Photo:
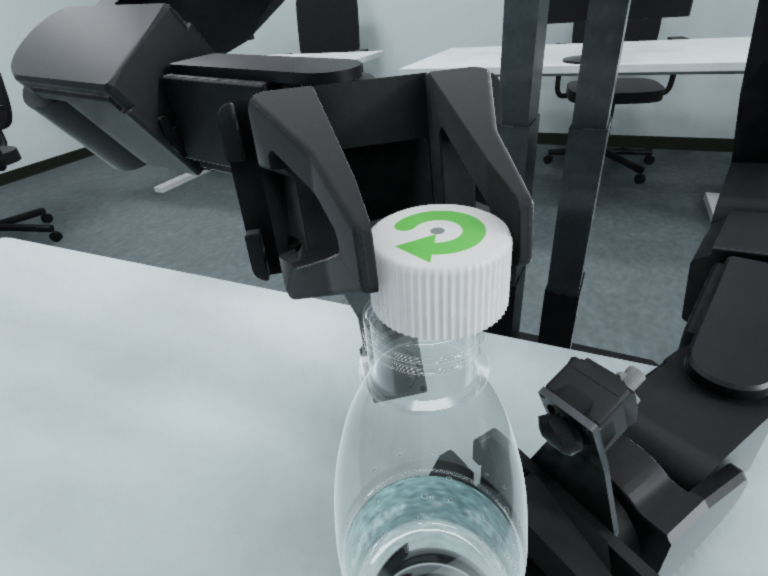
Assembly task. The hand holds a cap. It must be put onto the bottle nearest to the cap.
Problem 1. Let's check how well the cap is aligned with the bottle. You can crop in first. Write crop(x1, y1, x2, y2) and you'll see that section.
crop(280, 150, 560, 430)
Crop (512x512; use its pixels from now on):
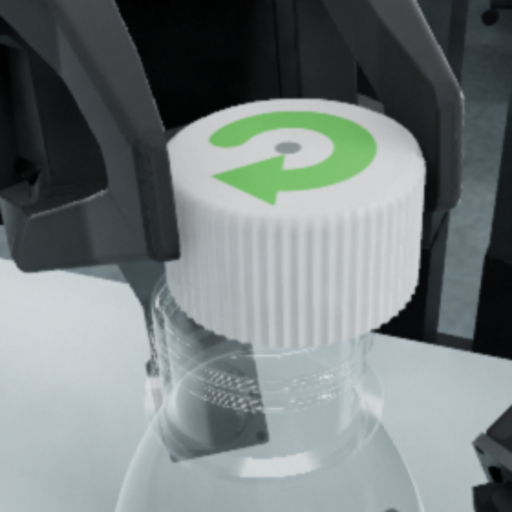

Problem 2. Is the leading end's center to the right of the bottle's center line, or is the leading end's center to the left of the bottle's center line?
Right

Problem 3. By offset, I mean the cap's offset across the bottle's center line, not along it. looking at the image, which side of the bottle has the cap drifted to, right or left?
right

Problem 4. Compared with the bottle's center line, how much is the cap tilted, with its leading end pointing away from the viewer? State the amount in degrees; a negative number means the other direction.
+1

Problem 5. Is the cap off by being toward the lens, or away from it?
Away from the lens, 2 mm.

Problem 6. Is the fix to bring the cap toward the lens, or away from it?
Toward the lens, 2 mm.
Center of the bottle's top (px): (258, 290)
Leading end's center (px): (290, 267)
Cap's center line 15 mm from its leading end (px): (288, 163)
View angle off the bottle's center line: 55 degrees
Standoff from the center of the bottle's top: 2 mm
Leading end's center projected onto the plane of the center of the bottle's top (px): (290, 280)
